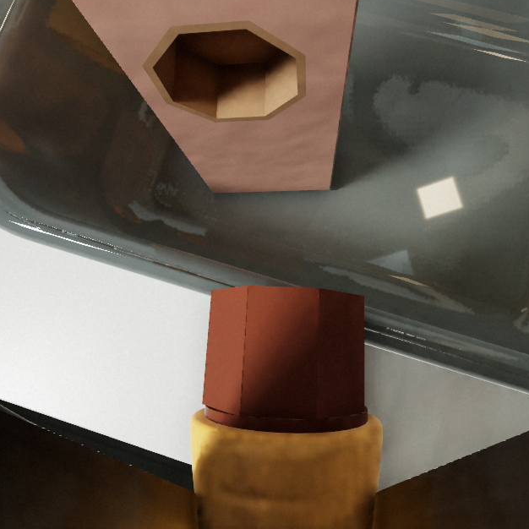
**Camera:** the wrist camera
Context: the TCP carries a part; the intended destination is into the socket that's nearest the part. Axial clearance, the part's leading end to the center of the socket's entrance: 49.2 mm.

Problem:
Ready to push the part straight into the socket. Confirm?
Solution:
No. Swing the part's back end 2.1° to the far side, pivoting on its leading end. Shift the part 13 mm left and 1 mm to the far side. Then push it straight in.
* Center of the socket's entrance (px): (228, 81)
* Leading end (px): (287, 294)
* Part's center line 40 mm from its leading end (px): (284, 508)
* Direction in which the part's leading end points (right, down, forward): [0.02, -0.98, 0.21]
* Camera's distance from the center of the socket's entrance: 9.8 cm
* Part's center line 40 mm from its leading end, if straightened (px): (288, 505)
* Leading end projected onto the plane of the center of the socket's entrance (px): (287, 80)
